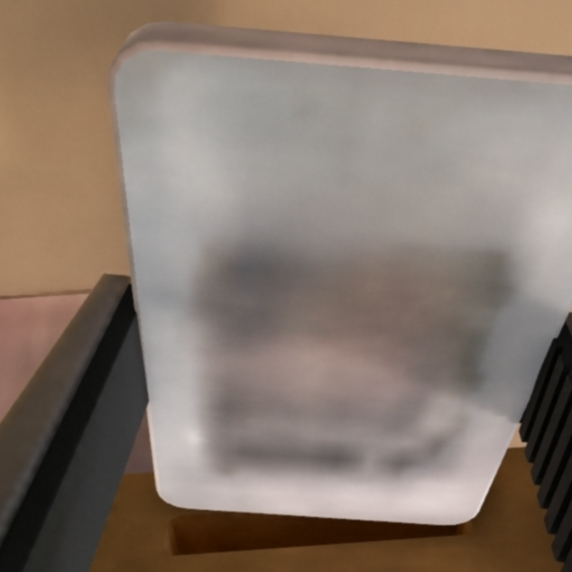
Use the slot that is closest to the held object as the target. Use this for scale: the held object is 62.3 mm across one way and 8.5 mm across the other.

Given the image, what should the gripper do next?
Swing the held object's back end 6 deg to the left and 7 deg further from the camera, pivoting on its leading end. Roll it 5 deg anticlockwise, as seen from its back end. Then push it straight in.
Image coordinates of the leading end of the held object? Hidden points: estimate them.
(316, 500)
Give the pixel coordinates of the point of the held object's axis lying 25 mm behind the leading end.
(328, 423)
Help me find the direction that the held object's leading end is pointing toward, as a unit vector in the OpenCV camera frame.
[-0.08, 0.77, 0.63]
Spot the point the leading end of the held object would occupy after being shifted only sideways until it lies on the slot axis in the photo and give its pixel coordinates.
(317, 500)
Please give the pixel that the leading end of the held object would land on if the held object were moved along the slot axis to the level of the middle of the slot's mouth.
(317, 525)
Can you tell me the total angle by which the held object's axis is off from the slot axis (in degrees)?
9
